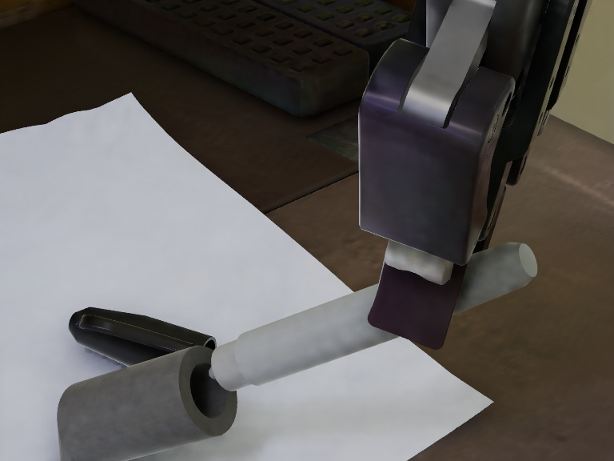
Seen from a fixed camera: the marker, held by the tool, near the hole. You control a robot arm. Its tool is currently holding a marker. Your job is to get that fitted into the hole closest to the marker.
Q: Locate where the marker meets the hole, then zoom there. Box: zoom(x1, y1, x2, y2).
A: zoom(140, 191, 410, 461)
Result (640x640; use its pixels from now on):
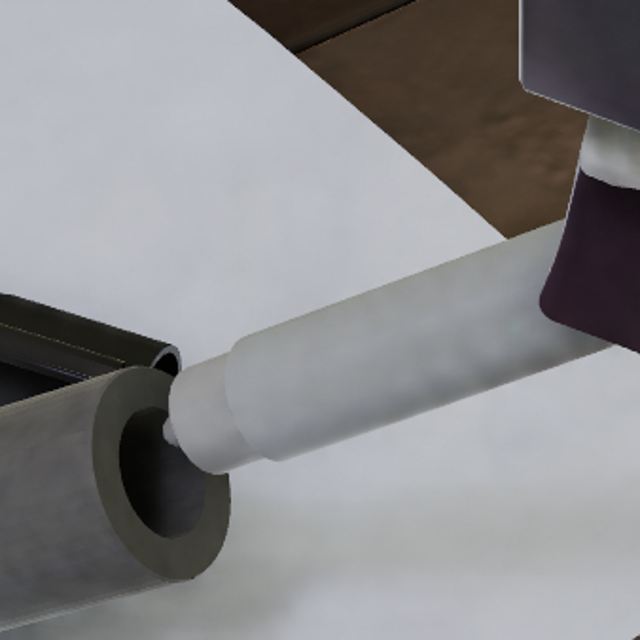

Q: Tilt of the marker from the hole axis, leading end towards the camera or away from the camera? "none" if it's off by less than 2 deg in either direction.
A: none

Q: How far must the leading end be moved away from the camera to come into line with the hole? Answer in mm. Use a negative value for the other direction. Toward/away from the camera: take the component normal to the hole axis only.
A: -0.9

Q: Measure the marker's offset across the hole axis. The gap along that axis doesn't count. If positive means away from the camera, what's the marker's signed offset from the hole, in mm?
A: +0.9 mm

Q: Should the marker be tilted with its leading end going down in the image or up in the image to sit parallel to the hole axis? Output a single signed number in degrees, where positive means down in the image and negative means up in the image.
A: -2

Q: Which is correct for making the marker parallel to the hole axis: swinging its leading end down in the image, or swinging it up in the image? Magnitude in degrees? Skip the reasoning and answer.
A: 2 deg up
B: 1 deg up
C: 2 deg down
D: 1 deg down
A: A

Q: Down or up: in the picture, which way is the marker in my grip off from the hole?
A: up

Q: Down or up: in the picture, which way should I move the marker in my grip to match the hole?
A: down
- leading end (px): [166, 434]
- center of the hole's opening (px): [162, 472]
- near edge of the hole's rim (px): [122, 484]
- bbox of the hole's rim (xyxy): [119, 406, 205, 539]
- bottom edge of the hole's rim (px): [181, 537]
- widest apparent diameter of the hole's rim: 135 px
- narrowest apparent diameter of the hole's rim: 81 px
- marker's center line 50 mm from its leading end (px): [489, 320]
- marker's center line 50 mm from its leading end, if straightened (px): [497, 336]
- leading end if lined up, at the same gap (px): [172, 469]
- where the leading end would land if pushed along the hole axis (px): [157, 437]
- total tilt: 2 deg
